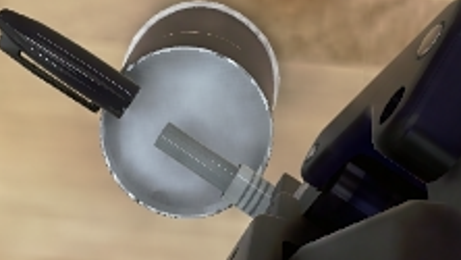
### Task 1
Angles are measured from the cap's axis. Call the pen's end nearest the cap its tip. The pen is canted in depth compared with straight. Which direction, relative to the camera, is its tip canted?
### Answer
Away from the camera

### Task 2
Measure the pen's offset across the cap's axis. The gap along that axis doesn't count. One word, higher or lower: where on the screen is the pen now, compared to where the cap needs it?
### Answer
lower

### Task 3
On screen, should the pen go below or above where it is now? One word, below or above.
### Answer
above

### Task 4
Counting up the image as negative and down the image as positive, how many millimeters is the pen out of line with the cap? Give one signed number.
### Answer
+2.5 mm
